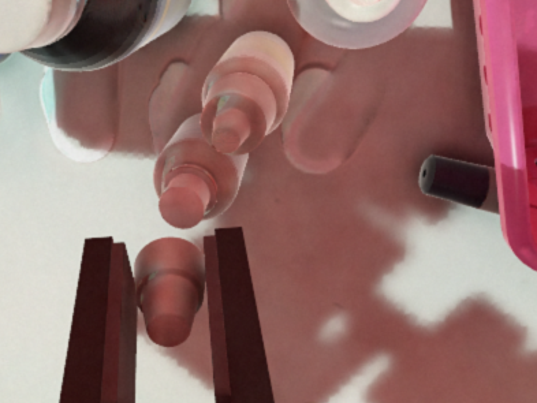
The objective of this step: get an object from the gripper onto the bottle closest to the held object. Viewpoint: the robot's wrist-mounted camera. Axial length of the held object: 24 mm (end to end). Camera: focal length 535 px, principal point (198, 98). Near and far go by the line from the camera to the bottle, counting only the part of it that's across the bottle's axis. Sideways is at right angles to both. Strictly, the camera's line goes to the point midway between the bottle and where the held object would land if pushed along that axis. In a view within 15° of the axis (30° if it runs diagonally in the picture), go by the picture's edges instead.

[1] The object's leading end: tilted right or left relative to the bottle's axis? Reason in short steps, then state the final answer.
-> Leading end at (170, 267)
20 mm back along its center line: (169, 318)
If it were straight, that would be at (149, 314)
The difference has a component of 19.3 px right
At about 4.25 px/mm, that's 19.3 / 4.25 = 4.5 mm
Its rear end leans asin(4.5 / 20) = 13° that way, so its leading end points left
Answer: left

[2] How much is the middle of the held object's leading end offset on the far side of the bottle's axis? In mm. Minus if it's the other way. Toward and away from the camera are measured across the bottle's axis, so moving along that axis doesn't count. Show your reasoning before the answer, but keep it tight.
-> Leading end at (170, 267), bottle at (181, 208)
Gap along the axis ≈ 21.0 mm
Pushed straight on, it lands at (187, 228)
Its miss has a component of 15.8 px to the far side
Scale that way ≈ 2.85 px/mm
Offset = 15.8 / 2.85 = 5.5 mm
Answer: 5.5

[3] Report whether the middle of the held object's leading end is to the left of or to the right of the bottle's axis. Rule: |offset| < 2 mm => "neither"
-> right

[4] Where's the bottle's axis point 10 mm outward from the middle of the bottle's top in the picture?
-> (173, 224)

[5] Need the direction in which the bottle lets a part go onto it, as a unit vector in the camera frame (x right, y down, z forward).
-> [0.20, -0.27, 0.94]

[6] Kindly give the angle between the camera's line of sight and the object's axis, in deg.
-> 36 degrees

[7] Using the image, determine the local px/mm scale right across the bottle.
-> 3.3

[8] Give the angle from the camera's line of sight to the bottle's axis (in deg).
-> 30 degrees
